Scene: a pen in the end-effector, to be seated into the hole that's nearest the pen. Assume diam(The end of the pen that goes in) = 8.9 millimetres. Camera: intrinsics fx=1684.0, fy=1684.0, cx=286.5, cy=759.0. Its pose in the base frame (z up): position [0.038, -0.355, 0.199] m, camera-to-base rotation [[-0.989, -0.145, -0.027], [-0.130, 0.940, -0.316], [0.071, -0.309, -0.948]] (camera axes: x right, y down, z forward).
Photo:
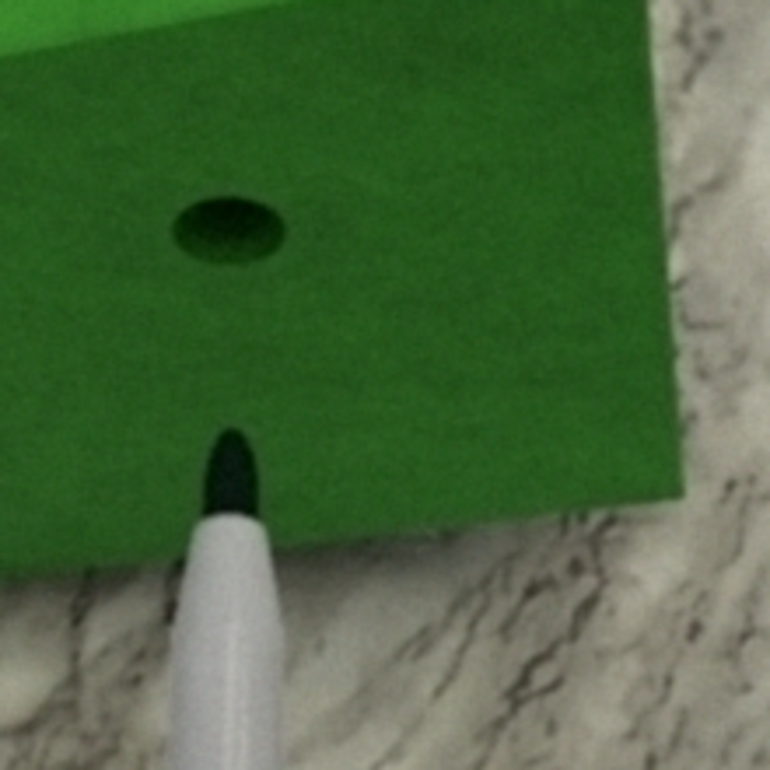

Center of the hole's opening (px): [229, 232]
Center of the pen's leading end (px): [232, 427]
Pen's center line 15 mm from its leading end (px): [228, 604]
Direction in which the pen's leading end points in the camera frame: [0.01, -0.96, 0.27]
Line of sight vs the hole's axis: 54.6 degrees
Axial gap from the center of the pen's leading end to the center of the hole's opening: 20.8 mm
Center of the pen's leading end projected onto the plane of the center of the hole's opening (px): [233, 203]
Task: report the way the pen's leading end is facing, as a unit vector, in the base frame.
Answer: [0.12, -0.99, 0.04]
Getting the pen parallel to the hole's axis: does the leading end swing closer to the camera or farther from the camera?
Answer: Farther
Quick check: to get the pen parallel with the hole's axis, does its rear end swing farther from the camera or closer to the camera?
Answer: Closer
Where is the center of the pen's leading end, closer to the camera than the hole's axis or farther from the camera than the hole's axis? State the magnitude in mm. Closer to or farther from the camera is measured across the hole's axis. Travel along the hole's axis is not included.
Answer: 4.0 mm closer
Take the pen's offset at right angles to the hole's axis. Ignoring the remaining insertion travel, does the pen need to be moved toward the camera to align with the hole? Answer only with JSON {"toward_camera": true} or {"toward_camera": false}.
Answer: {"toward_camera": false}
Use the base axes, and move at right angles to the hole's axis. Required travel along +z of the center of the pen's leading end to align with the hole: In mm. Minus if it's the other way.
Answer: -4.0
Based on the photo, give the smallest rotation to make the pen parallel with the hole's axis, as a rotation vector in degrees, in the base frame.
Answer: [2, 0, 1]
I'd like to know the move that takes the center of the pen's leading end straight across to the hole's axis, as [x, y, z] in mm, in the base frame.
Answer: [0.2, 0.0, -4.0]
